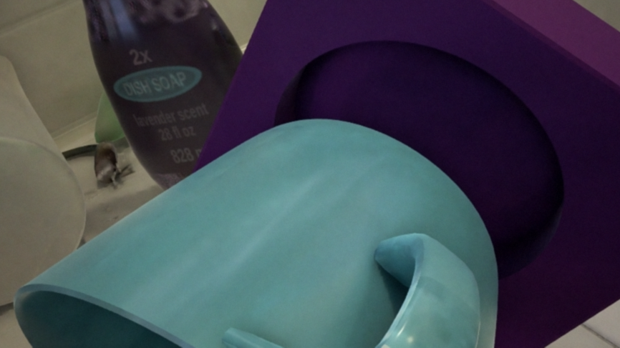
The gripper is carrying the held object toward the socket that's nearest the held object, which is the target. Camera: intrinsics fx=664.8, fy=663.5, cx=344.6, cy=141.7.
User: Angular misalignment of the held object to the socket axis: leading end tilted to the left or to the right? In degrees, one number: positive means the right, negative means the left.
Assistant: 3

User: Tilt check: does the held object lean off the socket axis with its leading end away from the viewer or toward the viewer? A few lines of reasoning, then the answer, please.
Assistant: If it were straight, the held object would be seen about 48° from end-on
It's seen about 57° from end-on
Its rear end leans 57 - 48 = 9° away from the viewer, so its leading end points toward the viewer
So: Toward

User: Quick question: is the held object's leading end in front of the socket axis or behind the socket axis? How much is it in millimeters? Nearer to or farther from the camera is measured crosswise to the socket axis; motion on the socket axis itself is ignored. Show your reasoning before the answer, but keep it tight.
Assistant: Leading end at (372, 218), socket at (408, 177)
Gap along the axis ≈ 16.6 mm
Pushed straight in, it lands at (394, 178)
Its miss has a component of 7.4 px away from the viewer
Scale that way ≈ 2.73 px/mm
Offset = 7.4 / 2.73 = 2.7 mm
So: 2.7 mm behind

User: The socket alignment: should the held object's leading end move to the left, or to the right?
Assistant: Right

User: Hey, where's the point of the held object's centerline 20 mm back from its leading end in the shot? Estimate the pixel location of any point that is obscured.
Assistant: (332, 279)

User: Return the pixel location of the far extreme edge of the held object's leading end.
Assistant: (343, 274)

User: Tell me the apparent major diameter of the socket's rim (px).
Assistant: 306

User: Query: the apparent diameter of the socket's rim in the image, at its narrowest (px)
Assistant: 225

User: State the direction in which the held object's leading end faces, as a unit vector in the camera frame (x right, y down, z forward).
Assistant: [0.48, -0.63, 0.61]

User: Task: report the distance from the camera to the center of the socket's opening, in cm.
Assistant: 17.7 cm
